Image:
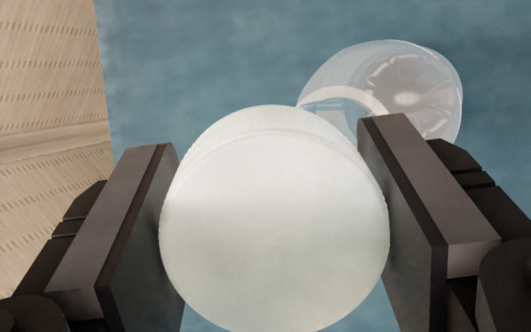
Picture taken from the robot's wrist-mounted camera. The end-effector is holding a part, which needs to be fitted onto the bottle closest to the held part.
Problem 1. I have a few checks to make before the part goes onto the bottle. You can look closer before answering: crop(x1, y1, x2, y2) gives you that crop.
crop(180, 12, 500, 332)
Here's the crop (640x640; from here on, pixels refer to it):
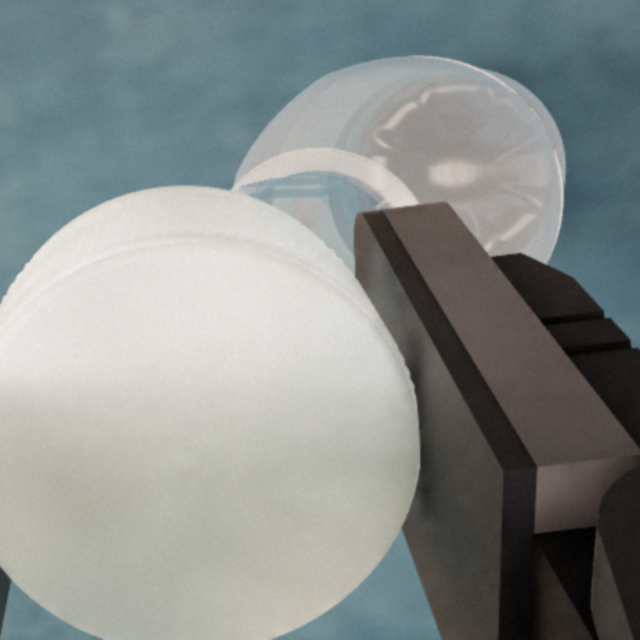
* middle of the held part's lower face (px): (183, 368)
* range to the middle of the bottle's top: 11.8 cm
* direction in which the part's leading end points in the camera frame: [-0.01, -0.33, 0.95]
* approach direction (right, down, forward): [0.36, -0.19, 0.91]
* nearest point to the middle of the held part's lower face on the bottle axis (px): (161, 365)
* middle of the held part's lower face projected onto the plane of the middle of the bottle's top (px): (299, 288)
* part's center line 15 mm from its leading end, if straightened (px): (106, 421)

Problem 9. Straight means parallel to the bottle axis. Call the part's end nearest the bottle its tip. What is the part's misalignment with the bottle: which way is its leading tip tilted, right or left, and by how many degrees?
Left, 21.7 degrees

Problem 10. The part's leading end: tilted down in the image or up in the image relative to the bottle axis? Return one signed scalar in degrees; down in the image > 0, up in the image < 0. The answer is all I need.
-7.5

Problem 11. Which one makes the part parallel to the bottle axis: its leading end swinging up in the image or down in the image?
down
